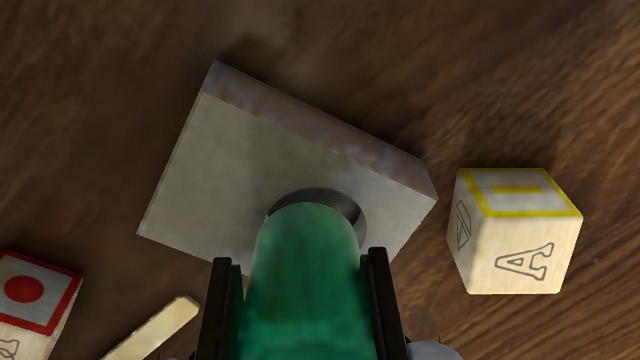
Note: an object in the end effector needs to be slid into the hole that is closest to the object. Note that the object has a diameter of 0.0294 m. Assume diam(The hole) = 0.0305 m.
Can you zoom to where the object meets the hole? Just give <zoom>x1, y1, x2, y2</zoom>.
<zoom>160, 110, 410, 360</zoom>
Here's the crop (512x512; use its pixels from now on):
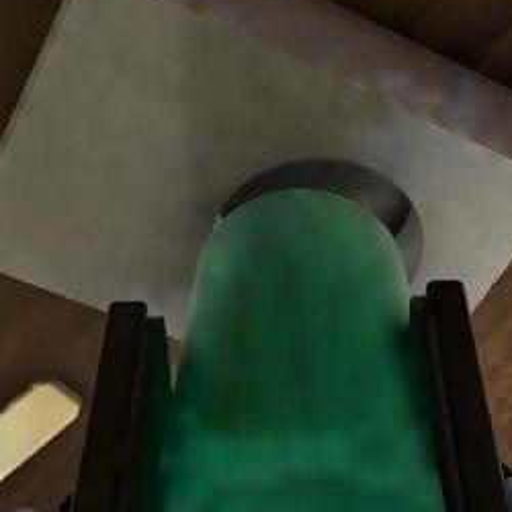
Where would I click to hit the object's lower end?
(300, 282)
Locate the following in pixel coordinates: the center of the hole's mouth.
(317, 248)
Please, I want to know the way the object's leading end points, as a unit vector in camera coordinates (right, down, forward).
[-0.03, -0.36, 0.93]
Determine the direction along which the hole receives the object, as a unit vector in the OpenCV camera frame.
[-0.03, -0.51, 0.86]
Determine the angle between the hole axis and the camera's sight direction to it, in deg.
36 degrees
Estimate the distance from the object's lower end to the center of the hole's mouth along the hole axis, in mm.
5.8 mm
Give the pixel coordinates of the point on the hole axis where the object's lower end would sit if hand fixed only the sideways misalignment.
(318, 273)
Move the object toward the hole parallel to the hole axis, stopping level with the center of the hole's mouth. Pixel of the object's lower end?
(300, 257)
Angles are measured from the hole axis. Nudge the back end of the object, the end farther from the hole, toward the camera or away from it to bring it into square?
Away from it
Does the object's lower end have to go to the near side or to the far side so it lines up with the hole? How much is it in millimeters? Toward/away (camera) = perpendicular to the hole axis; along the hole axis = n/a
Near side, 1.5 mm
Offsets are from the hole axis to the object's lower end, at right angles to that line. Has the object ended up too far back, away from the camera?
Yes
